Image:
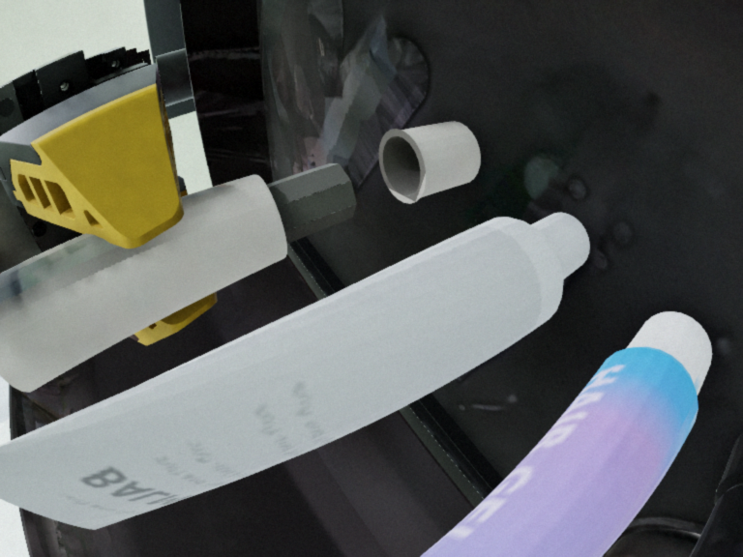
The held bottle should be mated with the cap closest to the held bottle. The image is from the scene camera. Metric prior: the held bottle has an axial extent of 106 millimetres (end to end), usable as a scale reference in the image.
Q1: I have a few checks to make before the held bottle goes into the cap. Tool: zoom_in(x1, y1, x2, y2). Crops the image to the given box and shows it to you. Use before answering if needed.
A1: zoom_in(110, 20, 540, 450)
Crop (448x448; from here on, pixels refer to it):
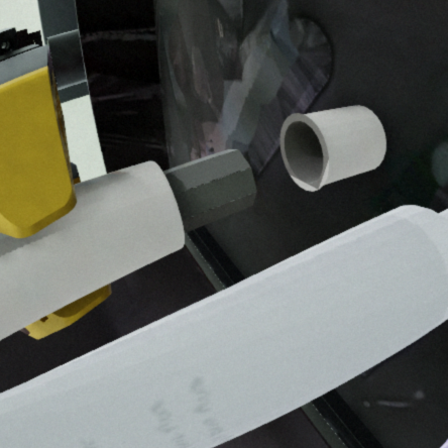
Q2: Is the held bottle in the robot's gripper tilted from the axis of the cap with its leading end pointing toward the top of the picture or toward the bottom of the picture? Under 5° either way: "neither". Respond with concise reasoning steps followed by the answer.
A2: Leading end at [240, 177]
50 mm back along its center line: [65, 244]
If it were straight, that would be at [64, 241]
The difference has a component of 2.9 px toward the bottom of the picture
At about 4.06 px/mm, that's 2.9 / 4.06 = 0.7 mm
Its rear end leans asin(0.7 / 50) = 1° that way, so its leading end points toward the top of the picture
=> neither
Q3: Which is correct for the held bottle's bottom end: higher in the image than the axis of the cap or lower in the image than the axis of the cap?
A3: Lower
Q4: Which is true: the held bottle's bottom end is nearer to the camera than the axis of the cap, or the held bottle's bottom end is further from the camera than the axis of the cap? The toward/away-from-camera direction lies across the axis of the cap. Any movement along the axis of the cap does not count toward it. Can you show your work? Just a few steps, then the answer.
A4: Leading end at [240, 177], cap at [303, 152]
Gap along the axis ≈ 19.2 mm
Pushed straight in, it lands at [296, 160]
Its miss has a component of 8.5 px further from the camera
Scale that way ≈ 1.87 px/mm
Offset = 8.5 / 1.87 = 4.5 mm
=> Further
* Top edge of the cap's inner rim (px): [293, 121]
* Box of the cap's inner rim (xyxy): [284, 120, 324, 182]
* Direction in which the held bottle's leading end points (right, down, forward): [0.83, -0.39, 0.39]
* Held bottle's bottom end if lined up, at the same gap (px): [245, 169]
